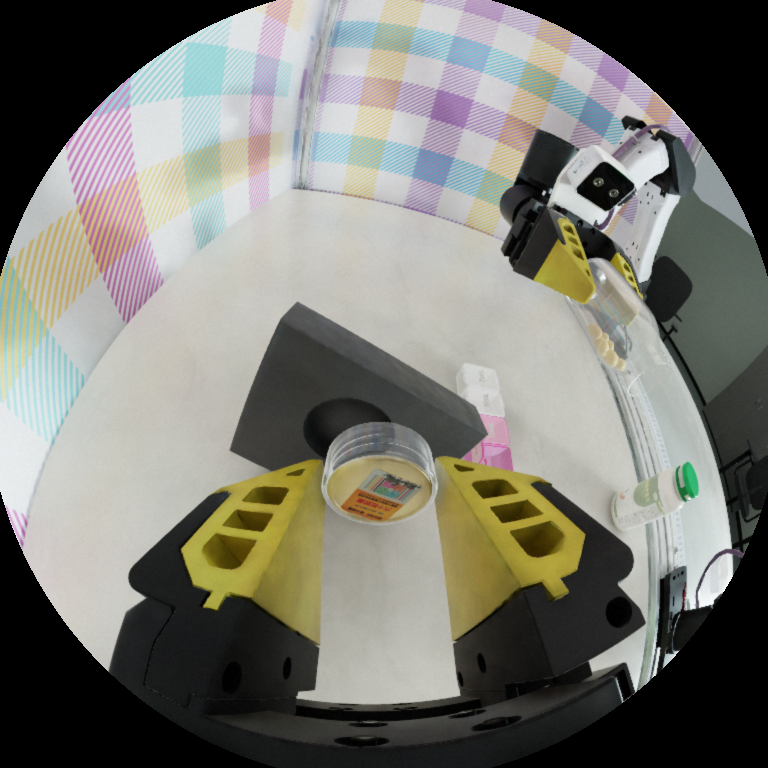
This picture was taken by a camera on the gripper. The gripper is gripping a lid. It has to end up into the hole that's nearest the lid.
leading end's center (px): (379, 463)
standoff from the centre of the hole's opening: 19 mm
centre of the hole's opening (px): (348, 435)
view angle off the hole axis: 44°
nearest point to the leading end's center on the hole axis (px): (344, 468)
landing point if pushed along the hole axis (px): (379, 429)

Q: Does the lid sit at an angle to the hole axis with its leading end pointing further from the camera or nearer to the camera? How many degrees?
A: 4° further

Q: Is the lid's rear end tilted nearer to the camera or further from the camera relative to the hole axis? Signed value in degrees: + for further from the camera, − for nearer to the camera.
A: -4
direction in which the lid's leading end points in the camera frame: [-0.02, -0.47, 0.88]
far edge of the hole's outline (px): (348, 465)

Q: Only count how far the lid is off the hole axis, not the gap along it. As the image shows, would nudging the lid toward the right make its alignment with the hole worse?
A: Yes

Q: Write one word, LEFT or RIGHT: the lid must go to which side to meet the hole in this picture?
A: LEFT

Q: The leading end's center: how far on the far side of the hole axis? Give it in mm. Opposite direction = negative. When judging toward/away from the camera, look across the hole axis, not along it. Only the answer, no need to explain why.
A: -4

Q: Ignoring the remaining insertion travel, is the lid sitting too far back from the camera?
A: No.
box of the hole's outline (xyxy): [303, 398, 394, 465]
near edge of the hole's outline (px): (349, 398)
